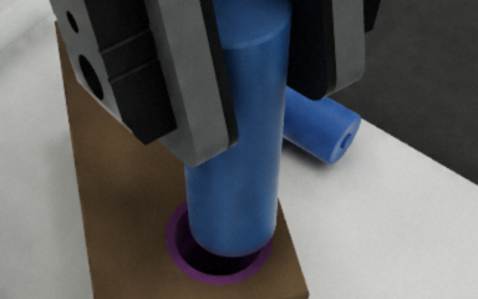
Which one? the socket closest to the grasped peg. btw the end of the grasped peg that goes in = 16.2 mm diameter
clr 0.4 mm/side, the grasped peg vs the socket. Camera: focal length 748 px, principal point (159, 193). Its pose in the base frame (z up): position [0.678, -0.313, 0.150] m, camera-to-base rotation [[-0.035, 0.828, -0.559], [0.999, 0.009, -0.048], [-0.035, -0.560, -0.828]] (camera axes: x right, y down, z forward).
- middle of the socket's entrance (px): (218, 236)
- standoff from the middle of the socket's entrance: 4 mm

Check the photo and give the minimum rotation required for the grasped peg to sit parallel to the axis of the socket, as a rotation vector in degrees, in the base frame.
[-3, 4, 0]
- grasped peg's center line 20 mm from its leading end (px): (231, 151)

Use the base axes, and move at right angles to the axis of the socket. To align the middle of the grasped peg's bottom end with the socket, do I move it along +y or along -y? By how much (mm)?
2 mm -y
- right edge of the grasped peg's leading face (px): (275, 224)

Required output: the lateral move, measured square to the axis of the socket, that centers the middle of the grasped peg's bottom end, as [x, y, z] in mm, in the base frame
[0.4, -2.4, 0.0]

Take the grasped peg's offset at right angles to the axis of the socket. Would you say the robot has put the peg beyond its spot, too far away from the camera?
Yes

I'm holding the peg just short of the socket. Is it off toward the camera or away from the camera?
It's off away from the camera.
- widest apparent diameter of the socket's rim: 89 px
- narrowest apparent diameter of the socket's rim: 76 px
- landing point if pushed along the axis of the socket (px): (231, 234)

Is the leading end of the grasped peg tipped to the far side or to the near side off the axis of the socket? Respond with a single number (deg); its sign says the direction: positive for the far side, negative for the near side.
-4

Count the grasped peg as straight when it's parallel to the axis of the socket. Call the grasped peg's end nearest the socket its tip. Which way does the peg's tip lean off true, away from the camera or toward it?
Toward

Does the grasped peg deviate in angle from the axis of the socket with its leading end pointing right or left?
right

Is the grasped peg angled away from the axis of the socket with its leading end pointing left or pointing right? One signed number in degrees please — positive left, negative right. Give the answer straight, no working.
-3
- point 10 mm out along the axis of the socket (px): (220, 207)

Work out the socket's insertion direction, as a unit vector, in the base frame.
[0.00, 0.00, -1.00]
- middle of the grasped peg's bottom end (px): (232, 222)
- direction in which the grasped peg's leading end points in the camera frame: [0.08, 0.61, 0.78]
